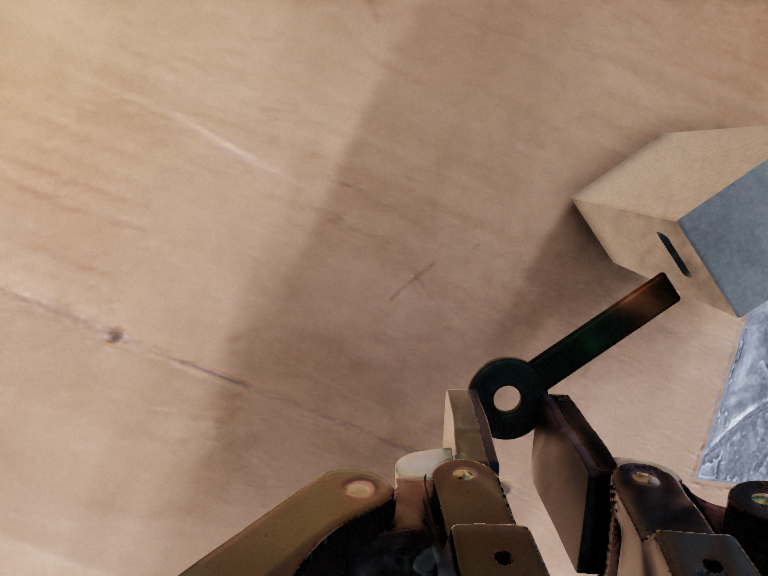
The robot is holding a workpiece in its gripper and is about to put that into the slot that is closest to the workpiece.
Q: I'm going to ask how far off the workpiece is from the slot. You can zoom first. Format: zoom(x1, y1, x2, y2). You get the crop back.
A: zoom(510, 140, 750, 380)
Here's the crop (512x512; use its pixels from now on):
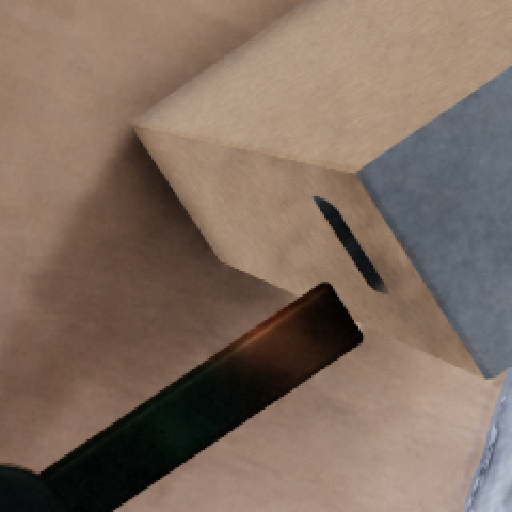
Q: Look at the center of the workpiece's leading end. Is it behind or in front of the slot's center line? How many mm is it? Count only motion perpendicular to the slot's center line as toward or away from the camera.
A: behind, 3 mm
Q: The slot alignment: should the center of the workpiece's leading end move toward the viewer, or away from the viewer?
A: toward
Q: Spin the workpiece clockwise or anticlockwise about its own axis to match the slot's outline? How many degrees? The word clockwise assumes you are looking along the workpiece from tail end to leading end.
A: anticlockwise, 1.2°
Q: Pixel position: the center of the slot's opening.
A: (351, 245)
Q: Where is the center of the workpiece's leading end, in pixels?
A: (347, 309)
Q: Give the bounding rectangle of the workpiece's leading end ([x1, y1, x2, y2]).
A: [326, 278, 368, 338]
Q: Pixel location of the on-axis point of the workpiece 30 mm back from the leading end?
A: (111, 472)
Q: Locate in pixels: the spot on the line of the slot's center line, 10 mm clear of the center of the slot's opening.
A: (269, 300)
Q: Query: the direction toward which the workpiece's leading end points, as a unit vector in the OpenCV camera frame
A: [0.80, -0.58, -0.11]
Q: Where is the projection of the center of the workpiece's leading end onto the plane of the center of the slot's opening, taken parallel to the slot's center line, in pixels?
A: (377, 289)
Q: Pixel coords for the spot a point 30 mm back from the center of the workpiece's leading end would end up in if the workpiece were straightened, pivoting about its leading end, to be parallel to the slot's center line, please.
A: (109, 469)
